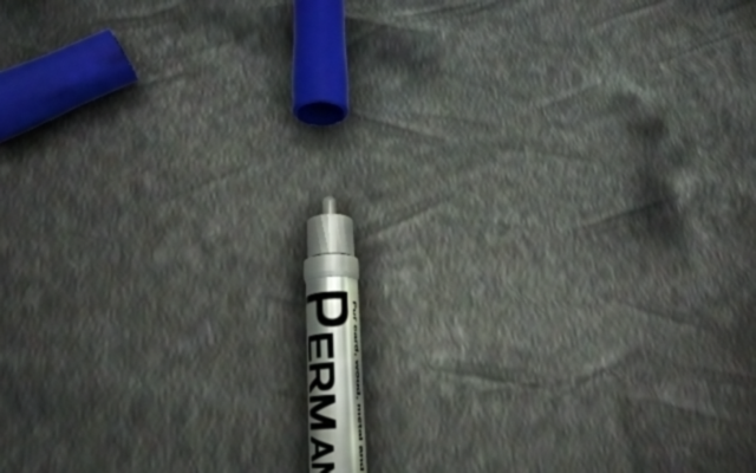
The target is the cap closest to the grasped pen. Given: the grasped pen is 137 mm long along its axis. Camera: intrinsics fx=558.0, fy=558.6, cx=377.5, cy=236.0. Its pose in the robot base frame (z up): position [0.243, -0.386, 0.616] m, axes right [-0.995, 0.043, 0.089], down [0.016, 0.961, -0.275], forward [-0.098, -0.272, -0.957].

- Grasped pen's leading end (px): [329, 196]
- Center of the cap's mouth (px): [320, 114]
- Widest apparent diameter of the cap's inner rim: 48 px
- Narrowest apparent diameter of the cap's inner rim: 23 px
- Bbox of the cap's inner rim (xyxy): [296, 102, 344, 124]
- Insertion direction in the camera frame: [-0.04, -0.96, 0.26]
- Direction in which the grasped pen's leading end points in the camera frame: [-0.06, -0.95, 0.31]
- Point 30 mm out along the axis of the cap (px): [322, 209]
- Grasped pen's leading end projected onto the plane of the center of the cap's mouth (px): [327, 114]
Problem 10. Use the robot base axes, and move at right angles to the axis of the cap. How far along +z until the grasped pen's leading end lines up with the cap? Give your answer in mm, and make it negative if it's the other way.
0.1
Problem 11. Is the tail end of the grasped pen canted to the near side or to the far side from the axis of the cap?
Near side
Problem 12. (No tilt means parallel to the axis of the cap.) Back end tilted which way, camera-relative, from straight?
Toward the camera.
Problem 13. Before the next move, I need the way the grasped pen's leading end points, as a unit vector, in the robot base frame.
[0.01, -1.00, -0.04]
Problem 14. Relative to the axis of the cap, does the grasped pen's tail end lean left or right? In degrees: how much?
Right, 1°
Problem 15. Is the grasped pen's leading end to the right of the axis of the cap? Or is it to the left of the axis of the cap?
Right
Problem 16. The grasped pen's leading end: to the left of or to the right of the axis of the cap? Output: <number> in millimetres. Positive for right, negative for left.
2.0
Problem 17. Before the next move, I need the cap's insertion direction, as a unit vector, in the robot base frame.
[0.00, -1.00, 0.01]
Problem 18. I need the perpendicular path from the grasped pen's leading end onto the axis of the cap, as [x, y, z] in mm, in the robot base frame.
[2.0, 0.0, 0.1]
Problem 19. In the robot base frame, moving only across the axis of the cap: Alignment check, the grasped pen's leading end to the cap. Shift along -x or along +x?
+x
